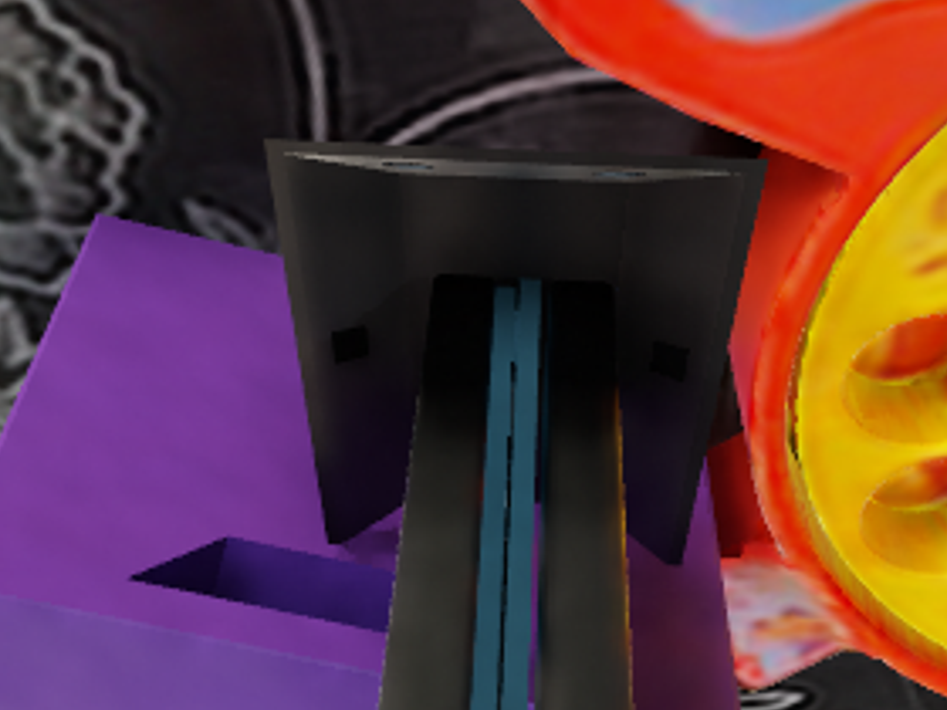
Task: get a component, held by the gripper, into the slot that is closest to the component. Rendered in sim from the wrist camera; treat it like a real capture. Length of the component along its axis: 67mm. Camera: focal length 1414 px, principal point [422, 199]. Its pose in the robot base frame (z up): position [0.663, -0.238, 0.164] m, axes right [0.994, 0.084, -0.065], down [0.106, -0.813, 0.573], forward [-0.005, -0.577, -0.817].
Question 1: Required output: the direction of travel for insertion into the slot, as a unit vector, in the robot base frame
[-0.15, -0.99, 0.00]

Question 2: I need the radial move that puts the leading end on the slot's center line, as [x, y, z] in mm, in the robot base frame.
[-20.2, 3.2, 9.0]

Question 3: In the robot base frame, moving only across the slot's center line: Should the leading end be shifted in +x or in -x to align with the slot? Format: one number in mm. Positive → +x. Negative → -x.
-20.2

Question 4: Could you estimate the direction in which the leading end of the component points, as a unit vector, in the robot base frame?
[0.10, -0.97, -0.21]

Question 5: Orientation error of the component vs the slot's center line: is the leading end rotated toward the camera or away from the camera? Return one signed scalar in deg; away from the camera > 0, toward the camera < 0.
15

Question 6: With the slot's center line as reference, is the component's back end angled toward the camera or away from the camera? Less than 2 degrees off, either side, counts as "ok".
toward

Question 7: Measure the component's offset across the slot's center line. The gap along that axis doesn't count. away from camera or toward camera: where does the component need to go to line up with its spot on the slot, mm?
toward camera, 12.8 mm

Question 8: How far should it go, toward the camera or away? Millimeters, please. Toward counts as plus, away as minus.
+12.8 mm

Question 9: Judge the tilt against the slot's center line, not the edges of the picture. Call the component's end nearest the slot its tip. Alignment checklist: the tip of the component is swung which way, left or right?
right

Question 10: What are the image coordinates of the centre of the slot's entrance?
[314, 585]

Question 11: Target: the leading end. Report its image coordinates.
[504, 524]

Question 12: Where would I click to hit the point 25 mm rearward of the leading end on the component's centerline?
[507, 402]

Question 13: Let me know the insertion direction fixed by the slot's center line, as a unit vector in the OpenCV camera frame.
[-0.24, 0.79, 0.57]

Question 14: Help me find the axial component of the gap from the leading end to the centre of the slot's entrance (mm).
6.8

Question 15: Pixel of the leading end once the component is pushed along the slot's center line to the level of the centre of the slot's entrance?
[488, 561]
